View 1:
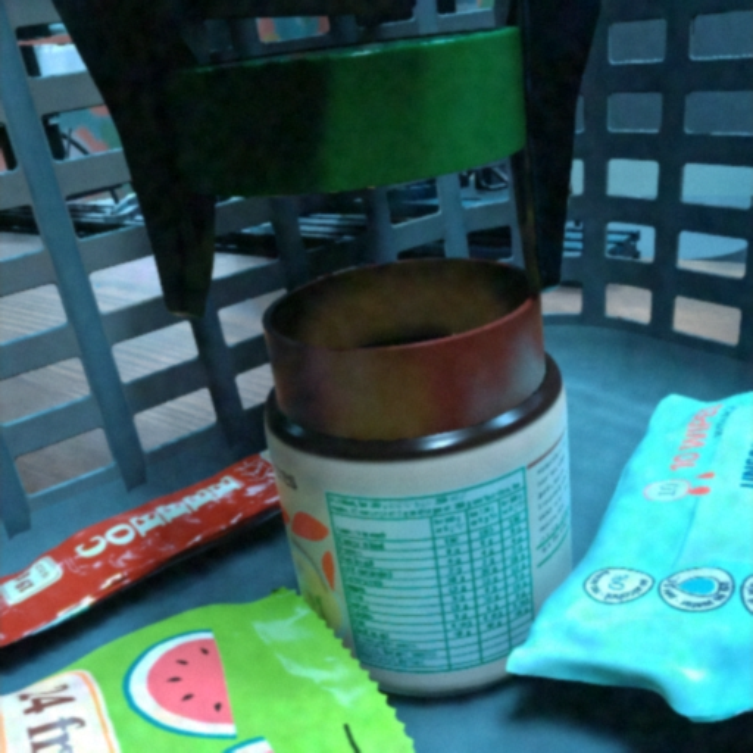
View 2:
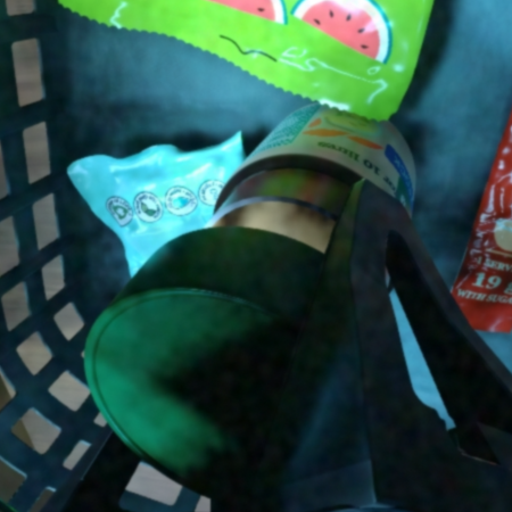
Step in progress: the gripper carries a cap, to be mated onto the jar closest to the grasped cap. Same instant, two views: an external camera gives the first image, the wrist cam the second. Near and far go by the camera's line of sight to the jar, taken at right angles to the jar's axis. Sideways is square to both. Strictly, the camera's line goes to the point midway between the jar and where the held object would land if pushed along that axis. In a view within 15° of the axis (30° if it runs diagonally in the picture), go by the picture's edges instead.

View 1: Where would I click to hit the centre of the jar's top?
(399, 297)
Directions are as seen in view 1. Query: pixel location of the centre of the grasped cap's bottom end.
(354, 159)
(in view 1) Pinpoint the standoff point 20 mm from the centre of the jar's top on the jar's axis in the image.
(387, 204)
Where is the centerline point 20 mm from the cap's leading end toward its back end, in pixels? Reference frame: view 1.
(340, 50)
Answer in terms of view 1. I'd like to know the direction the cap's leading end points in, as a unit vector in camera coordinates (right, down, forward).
[0.12, 0.91, 0.39]
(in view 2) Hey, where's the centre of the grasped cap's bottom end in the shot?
(260, 345)
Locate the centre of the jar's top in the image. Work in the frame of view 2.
(286, 283)
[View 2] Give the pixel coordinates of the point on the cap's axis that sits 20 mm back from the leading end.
(227, 414)
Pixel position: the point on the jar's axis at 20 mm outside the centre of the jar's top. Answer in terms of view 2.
(264, 329)
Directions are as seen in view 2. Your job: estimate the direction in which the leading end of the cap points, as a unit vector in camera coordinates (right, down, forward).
[0.24, -0.46, 0.86]
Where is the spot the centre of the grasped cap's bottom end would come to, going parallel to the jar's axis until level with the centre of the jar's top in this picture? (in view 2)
(294, 271)
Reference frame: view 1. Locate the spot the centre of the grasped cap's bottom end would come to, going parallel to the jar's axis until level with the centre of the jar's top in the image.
(374, 303)
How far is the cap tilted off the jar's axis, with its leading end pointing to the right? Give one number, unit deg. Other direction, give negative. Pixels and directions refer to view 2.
0
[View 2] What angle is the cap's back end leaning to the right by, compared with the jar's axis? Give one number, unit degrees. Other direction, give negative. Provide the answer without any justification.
0
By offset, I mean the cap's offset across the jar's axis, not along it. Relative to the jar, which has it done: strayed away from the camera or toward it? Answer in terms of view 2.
toward
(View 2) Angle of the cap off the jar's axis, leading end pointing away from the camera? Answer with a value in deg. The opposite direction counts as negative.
-1
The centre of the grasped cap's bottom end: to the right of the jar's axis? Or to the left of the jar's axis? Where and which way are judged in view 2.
Right
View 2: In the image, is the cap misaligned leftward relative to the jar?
No
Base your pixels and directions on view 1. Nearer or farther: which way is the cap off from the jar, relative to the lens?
Nearer
